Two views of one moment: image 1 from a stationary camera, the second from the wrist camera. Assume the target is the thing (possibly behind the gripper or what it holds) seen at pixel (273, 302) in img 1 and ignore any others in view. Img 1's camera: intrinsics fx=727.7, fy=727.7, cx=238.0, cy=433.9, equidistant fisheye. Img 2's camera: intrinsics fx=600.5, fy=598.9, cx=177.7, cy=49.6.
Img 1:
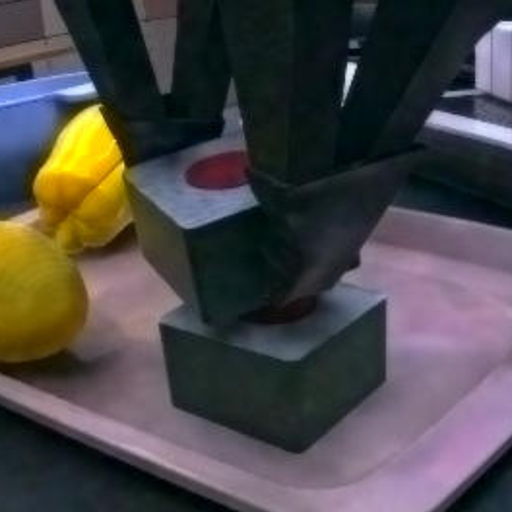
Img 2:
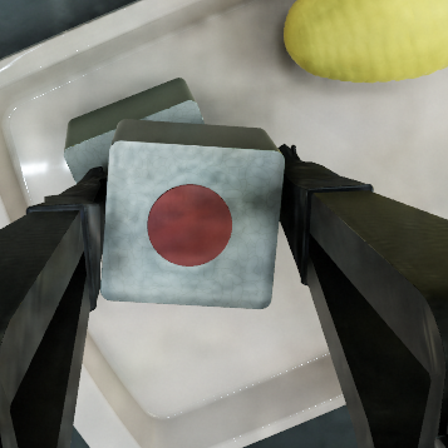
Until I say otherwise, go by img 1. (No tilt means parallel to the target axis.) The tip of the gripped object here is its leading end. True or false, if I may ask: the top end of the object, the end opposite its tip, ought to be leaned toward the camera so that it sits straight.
False
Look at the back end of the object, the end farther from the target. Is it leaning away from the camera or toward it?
Toward it
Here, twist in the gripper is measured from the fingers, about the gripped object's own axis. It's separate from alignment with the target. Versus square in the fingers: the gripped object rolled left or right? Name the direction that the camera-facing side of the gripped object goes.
left
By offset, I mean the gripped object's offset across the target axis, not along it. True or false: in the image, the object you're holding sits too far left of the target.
True
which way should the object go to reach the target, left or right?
right
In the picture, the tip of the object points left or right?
right
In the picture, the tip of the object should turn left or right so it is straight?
left
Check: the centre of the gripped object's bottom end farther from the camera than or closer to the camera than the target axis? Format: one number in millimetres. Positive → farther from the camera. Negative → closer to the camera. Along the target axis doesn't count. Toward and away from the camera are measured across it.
6.4
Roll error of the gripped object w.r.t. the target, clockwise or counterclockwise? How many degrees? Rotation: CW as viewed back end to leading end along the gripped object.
24.9° clockwise
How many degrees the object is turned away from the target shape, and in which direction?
24.9° clockwise
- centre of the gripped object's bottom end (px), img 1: (246, 260)
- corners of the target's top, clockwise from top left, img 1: (151, 317), (257, 260), (392, 290), (294, 360)
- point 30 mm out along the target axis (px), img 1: (262, 165)
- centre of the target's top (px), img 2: (153, 184)
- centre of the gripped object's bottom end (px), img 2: (187, 192)
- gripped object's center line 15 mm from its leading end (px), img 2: (190, 215)
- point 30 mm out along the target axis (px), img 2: (165, 247)
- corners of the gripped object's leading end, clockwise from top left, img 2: (117, 117), (268, 127), (255, 264), (108, 255)
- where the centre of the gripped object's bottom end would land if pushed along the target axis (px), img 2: (183, 178)
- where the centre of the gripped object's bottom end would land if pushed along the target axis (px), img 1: (249, 292)
